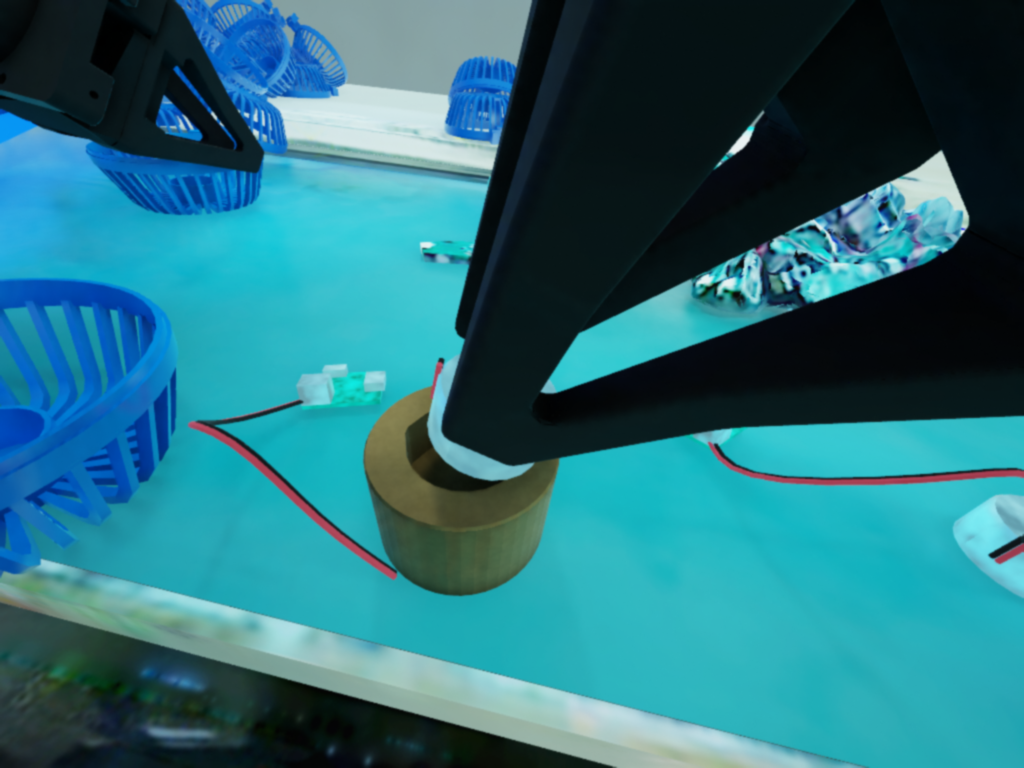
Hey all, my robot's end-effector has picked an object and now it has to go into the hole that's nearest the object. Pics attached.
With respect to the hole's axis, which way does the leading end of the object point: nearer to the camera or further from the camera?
further
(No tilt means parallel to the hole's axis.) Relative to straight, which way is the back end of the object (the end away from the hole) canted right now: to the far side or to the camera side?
Camera side
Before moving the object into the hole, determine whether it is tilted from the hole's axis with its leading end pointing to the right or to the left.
left
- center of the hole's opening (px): (464, 441)
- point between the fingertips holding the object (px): (479, 389)
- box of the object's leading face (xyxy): [427, 386, 541, 480]
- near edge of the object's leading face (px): (485, 479)
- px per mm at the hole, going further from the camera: 3.6
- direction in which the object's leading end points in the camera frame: [-0.29, 0.69, 0.66]
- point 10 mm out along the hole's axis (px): (464, 406)
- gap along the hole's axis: 3 mm
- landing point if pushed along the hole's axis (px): (485, 440)
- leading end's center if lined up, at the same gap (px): (464, 429)
